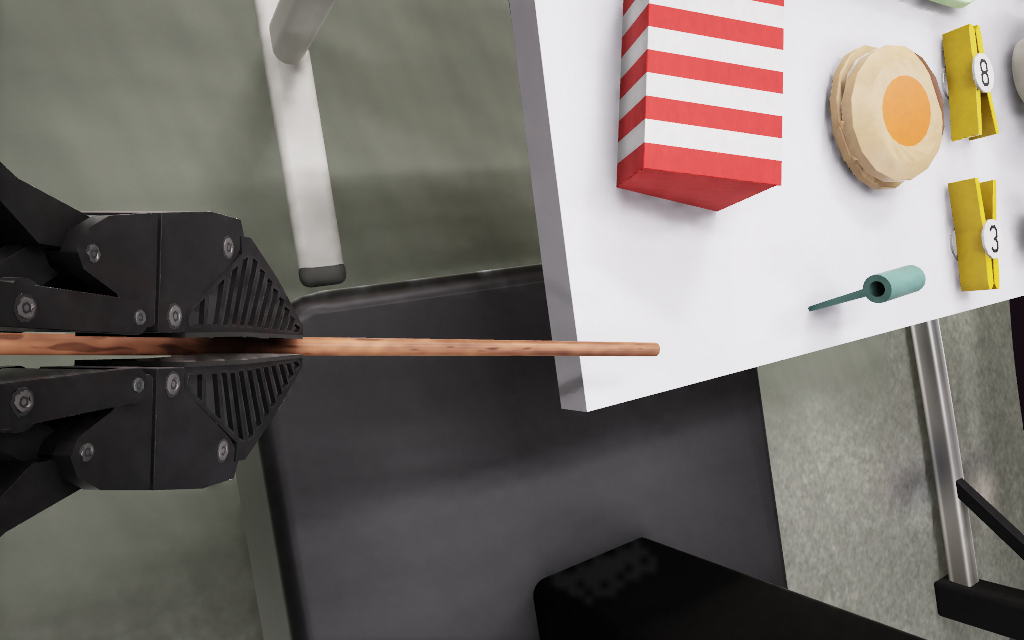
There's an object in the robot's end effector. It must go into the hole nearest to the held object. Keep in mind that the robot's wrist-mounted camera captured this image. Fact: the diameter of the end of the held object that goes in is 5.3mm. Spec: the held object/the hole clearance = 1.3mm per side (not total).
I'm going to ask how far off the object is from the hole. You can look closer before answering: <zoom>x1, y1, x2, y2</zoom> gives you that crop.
<zoom>564, 70, 1024, 530</zoom>
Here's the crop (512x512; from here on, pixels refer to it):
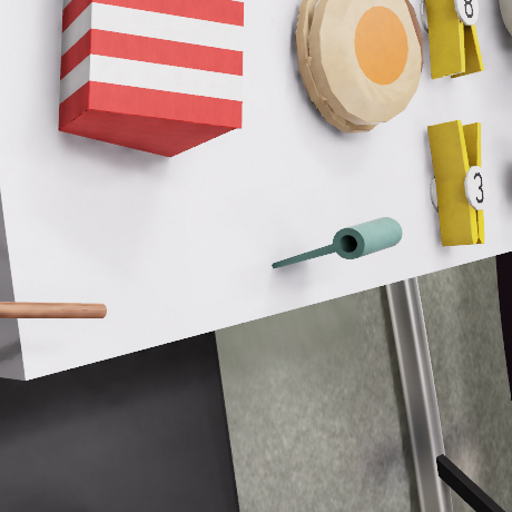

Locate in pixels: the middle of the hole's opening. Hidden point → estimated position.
(348, 243)

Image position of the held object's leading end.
(104, 310)

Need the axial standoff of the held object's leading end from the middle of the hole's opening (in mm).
155.0 mm

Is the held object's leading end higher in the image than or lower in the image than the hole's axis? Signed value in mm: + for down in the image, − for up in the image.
-2.3

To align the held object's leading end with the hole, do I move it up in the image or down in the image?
down

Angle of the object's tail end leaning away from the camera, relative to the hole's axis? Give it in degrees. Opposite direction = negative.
12

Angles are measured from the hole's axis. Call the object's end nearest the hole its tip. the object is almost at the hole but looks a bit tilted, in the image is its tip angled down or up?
its tip is angled down.

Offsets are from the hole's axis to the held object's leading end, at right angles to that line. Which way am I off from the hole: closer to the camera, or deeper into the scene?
Closer to the camera.

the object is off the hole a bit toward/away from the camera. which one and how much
toward, 5.5 mm
